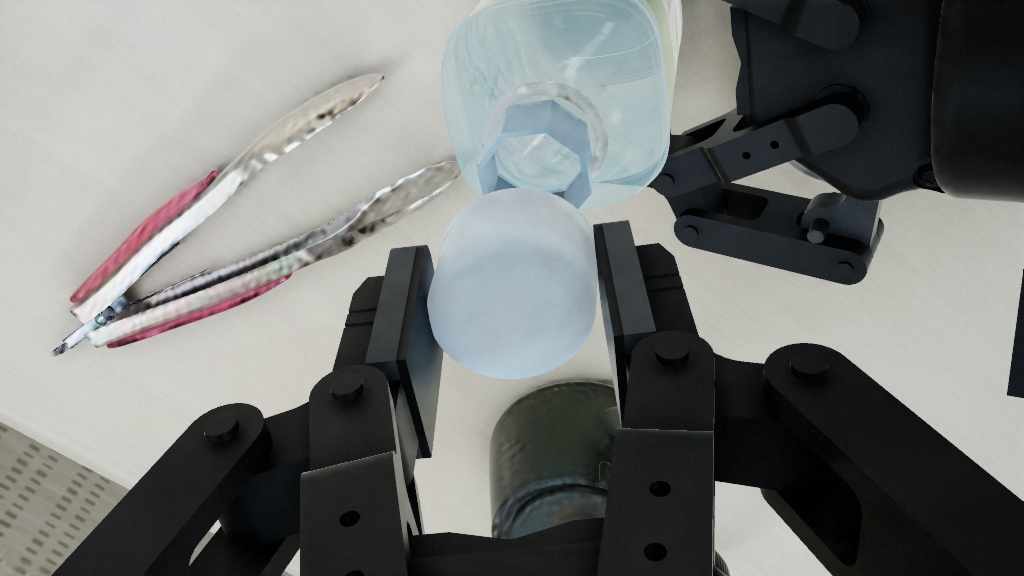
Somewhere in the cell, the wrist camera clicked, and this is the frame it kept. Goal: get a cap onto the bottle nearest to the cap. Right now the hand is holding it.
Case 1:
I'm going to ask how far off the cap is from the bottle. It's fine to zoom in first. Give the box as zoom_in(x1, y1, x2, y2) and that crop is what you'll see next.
zoom_in(360, 70, 700, 410)
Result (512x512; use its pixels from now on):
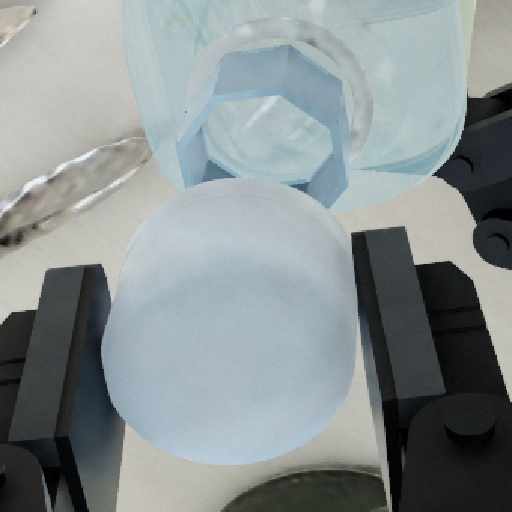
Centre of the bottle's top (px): (262, 166)
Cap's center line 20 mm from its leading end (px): (241, 367)
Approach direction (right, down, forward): [0.10, -0.55, 0.83]
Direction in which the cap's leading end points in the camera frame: [0.00, -0.54, 0.84]
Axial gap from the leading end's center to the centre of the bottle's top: 3.5 cm
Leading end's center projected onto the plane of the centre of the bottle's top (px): (260, 167)
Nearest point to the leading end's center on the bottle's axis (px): (241, 282)
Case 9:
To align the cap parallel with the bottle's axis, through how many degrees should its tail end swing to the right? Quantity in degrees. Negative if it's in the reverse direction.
-6
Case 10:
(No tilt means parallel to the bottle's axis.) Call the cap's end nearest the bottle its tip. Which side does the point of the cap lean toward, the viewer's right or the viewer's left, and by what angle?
The viewer's left, 6°
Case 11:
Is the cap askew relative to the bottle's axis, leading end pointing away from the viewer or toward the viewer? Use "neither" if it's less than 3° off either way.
neither
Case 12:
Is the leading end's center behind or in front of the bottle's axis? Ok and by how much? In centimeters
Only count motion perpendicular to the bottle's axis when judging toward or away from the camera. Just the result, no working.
0.0 cm
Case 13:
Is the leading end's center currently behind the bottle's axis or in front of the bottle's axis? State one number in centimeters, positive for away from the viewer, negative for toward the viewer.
0.0
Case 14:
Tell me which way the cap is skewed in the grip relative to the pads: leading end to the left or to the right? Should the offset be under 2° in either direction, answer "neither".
neither
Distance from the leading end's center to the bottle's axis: 0.0 cm
